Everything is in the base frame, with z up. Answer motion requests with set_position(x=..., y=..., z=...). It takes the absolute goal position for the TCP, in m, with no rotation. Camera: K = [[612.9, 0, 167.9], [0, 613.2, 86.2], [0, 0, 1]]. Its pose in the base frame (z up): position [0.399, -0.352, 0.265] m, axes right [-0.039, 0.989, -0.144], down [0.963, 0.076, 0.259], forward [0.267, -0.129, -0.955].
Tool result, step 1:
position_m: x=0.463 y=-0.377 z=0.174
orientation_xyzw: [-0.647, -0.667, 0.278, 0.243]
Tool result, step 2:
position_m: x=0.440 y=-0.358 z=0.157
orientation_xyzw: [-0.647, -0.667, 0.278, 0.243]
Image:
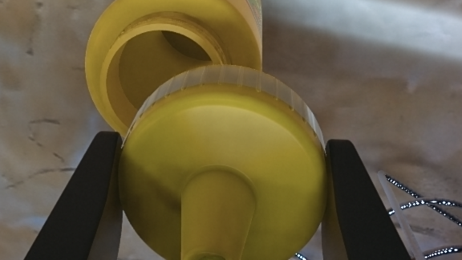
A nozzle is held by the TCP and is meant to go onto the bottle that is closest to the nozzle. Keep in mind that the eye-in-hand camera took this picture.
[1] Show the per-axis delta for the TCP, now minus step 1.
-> x=-0.023 y=0.019 z=-0.017
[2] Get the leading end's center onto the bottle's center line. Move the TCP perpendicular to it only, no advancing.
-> set_position(x=0.433, y=-0.375, z=0.157)
